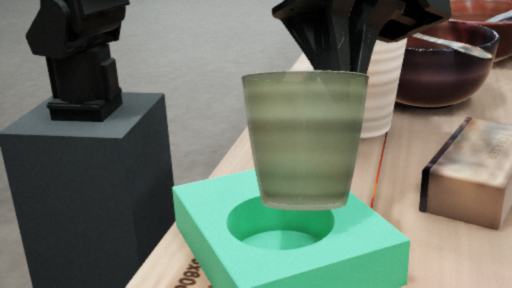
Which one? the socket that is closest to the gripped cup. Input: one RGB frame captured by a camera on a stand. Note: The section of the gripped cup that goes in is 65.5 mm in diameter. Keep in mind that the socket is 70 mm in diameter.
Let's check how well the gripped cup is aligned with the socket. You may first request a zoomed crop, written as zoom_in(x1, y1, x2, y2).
zoom_in(160, 8, 440, 288)
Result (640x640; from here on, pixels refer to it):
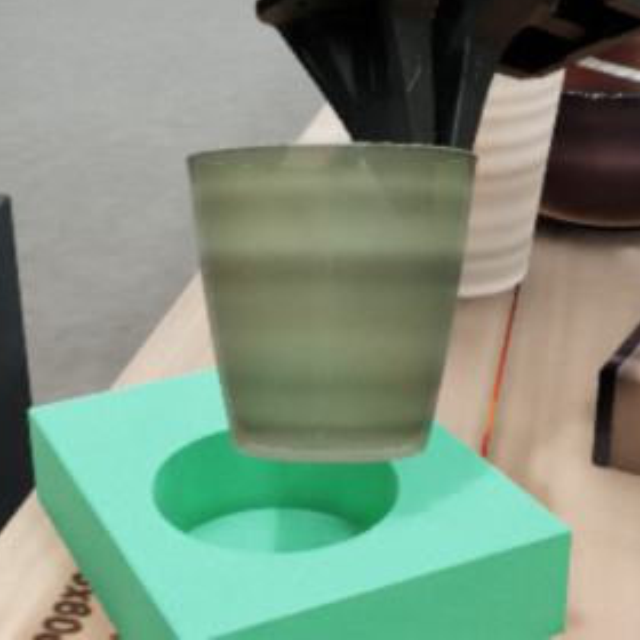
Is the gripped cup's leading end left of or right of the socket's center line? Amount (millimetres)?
Right, 15.4 mm
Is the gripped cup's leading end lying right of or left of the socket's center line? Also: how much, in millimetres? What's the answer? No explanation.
Right, 15.4 mm
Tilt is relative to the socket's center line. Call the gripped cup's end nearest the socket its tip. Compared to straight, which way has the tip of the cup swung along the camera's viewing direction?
Toward the camera
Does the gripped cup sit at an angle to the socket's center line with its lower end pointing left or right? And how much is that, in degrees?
Left, 1°
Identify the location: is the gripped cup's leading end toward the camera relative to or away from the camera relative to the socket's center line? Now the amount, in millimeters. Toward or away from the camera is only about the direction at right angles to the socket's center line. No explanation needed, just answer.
Toward, 1.2 mm
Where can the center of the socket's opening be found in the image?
(275,483)
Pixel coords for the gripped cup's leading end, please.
(329,451)
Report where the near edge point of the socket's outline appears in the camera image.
(273,553)
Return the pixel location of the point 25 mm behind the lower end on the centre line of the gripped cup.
(329,361)
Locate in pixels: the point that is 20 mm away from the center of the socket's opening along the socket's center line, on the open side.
(273,421)
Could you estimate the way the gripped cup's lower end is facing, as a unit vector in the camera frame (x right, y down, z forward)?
[0.00, 1.00, 0.02]
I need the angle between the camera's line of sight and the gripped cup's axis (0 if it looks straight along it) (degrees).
83°
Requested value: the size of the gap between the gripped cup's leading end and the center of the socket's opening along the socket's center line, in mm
10.9 mm
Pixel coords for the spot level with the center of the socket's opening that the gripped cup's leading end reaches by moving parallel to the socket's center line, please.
(329,485)
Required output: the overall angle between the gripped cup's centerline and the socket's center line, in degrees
23°
